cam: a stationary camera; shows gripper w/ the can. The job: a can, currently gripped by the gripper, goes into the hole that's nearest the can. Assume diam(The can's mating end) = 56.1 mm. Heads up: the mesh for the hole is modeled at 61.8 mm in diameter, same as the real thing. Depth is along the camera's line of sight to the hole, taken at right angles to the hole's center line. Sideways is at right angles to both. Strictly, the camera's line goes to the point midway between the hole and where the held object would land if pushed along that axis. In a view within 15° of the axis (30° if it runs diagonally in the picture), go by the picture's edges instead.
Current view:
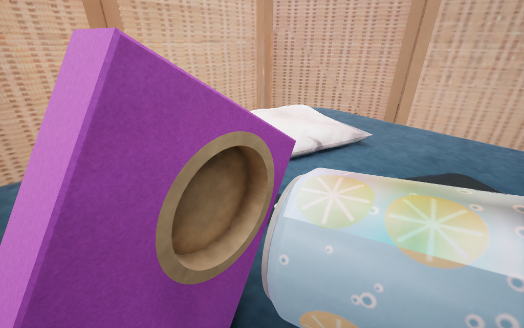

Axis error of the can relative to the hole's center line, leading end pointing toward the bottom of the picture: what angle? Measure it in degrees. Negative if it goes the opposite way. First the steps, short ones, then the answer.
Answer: Leading end at (292, 234)
50 mm back along its center line: (447, 283)
If it were straight, that would be at (442, 313)
The difference has a component of 29.1 px toward the top of the picture
At about 3.55 px/mm, that's 29.1 / 3.55 = 8.2 mm
Its rear end leans asin(8.2 / 50) = 9° that way, so its leading end points toward the bottom of the picture
Final answer: 9

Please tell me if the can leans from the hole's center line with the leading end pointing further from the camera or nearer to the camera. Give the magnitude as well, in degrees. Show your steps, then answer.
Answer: If it were straight, the can would be seen about 69° from end-on
It's seen about 70° from end-on
Its rear end leans 70 - 69 = 1° further from the camera, so its leading end points nearer to the camera
Final answer: 1° nearer

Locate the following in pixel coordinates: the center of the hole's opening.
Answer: (228, 208)

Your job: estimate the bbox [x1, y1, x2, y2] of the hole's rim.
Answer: [171, 145, 267, 270]

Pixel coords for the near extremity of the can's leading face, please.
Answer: (268, 220)

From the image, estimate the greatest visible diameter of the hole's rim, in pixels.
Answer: 136

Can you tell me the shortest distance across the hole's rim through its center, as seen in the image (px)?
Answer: 79

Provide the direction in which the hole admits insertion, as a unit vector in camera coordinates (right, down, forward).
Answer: [-0.78, -0.29, 0.55]

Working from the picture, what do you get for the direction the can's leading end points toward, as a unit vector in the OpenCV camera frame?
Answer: [-0.85, -0.14, 0.50]

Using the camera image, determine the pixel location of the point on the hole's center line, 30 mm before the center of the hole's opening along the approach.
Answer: (280, 236)

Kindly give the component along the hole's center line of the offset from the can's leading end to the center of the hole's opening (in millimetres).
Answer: 34.4

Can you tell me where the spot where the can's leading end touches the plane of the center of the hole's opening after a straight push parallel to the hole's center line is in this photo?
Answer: (230, 202)
